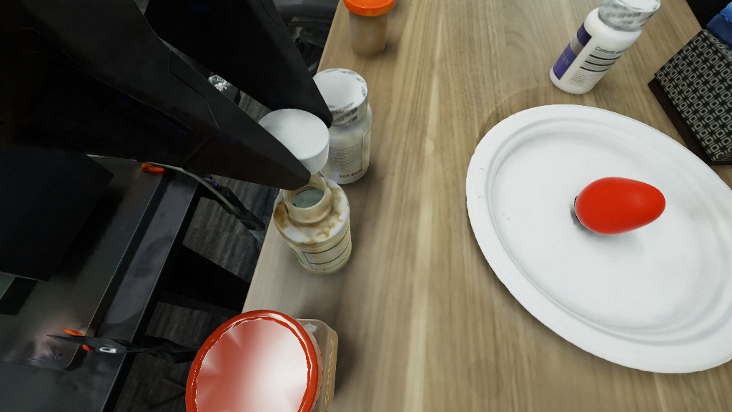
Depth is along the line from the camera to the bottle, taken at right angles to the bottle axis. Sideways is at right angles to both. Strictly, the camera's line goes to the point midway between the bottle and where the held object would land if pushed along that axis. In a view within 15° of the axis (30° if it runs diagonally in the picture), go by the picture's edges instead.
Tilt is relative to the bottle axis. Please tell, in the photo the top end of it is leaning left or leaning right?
right
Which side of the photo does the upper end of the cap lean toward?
The right.
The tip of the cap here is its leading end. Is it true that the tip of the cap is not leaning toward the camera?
No
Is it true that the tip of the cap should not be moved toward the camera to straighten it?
Yes
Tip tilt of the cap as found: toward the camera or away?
As found, the tip is tilted 3° toward the camera.
